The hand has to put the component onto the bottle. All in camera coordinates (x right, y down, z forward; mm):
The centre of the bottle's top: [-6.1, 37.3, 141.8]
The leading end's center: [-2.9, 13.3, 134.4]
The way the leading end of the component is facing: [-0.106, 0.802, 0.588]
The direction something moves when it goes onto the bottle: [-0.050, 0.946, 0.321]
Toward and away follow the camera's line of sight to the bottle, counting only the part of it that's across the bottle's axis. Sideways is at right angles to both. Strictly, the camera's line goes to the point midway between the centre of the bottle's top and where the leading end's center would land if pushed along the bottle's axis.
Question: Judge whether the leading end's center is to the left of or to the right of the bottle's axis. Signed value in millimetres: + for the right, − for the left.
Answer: 2
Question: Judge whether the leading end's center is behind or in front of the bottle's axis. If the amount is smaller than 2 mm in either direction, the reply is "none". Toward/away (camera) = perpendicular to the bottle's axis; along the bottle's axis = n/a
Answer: none
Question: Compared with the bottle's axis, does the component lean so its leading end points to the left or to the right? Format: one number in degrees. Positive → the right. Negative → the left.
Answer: -3
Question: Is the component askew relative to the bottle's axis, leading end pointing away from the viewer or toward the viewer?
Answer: away
